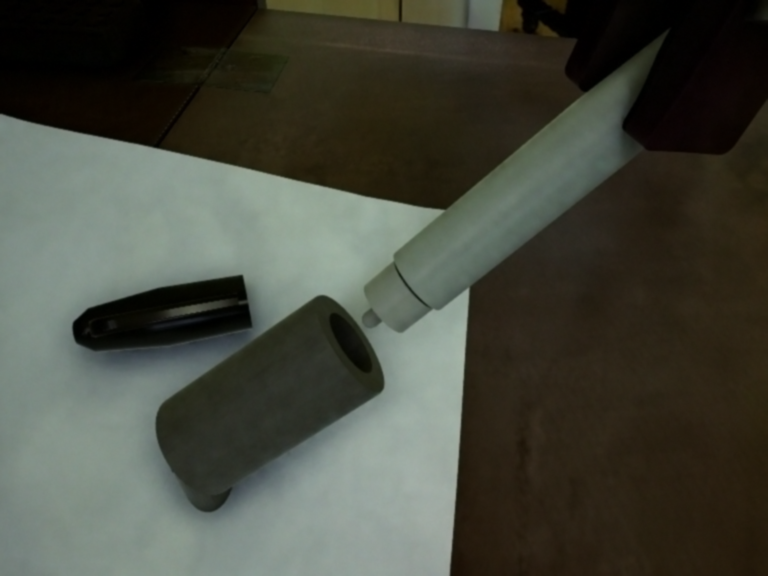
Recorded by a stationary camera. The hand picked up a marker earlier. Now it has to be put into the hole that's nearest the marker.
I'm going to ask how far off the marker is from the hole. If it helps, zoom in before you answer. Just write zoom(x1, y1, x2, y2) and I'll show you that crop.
zoom(260, 100, 590, 430)
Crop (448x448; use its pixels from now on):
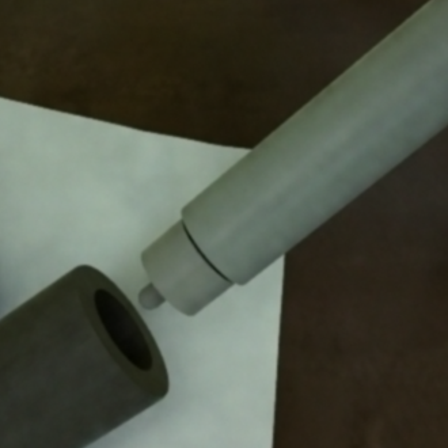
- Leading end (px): [141, 304]
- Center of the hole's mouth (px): [123, 329]
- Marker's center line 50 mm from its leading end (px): [385, 108]
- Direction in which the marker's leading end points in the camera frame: [-0.74, 0.60, 0.31]
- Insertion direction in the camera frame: [-0.81, 0.55, 0.21]
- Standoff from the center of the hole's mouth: 6 mm
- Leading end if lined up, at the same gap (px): [151, 311]
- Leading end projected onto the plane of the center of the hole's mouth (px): [113, 323]
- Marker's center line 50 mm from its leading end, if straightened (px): [401, 132]
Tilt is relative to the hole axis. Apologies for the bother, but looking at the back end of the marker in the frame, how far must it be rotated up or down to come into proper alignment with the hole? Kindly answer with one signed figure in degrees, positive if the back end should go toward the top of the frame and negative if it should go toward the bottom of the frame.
-4.9°
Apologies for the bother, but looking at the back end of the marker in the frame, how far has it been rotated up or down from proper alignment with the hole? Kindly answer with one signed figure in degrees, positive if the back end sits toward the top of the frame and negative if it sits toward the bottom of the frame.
+4.9°
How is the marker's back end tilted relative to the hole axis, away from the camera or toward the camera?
Toward
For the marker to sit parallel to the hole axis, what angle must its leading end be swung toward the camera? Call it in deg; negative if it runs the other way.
6.1
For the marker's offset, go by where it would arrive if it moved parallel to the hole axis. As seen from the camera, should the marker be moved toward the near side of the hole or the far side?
far
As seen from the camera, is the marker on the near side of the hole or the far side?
near
